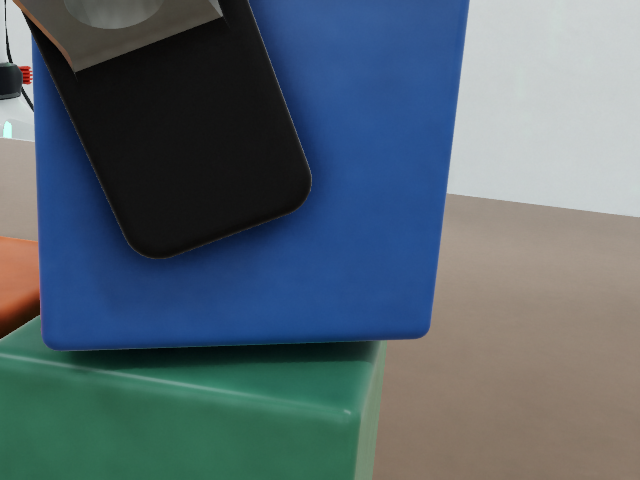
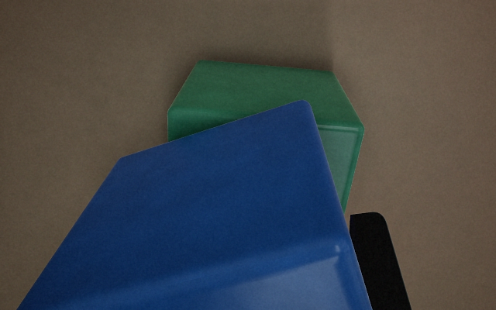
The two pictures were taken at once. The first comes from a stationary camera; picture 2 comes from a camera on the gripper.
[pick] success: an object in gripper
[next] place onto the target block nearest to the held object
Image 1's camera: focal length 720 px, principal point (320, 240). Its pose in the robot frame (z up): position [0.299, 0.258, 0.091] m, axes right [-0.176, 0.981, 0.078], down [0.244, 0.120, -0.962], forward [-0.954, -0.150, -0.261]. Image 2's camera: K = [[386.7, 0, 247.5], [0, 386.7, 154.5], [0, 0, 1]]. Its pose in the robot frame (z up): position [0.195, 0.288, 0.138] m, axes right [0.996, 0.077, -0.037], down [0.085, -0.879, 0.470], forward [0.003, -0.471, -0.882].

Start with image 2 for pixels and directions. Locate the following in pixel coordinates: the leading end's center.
(242, 207)

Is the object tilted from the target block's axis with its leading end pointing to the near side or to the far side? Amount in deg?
0°

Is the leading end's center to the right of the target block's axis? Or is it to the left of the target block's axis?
Left

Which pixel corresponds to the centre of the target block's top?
(257, 201)

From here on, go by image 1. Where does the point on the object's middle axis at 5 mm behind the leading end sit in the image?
(227, 254)

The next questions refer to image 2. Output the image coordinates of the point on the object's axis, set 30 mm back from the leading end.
(235, 296)

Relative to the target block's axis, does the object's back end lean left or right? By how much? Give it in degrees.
0°

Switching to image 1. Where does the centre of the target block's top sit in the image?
(220, 310)

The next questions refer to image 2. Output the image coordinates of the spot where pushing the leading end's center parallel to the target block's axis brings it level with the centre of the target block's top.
(243, 201)

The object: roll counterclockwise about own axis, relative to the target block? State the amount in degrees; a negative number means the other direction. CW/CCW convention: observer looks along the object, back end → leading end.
24

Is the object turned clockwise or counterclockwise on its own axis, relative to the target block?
Counterclockwise

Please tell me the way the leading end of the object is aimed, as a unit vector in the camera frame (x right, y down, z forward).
[0.03, -0.47, 0.88]

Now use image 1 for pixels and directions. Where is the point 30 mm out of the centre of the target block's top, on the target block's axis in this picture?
(229, 113)

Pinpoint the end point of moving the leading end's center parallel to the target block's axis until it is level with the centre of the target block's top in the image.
(225, 301)

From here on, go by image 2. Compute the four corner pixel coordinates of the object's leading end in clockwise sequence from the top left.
(116, 156), (307, 95), (354, 252), (195, 290)

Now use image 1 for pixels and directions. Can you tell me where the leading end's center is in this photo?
(226, 285)

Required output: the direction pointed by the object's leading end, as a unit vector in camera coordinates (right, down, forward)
[-0.07, 0.96, 0.26]

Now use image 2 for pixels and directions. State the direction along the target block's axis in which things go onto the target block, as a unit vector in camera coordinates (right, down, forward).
[0.04, -0.47, 0.88]

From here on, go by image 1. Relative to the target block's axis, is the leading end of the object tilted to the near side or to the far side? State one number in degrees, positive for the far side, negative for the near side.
0
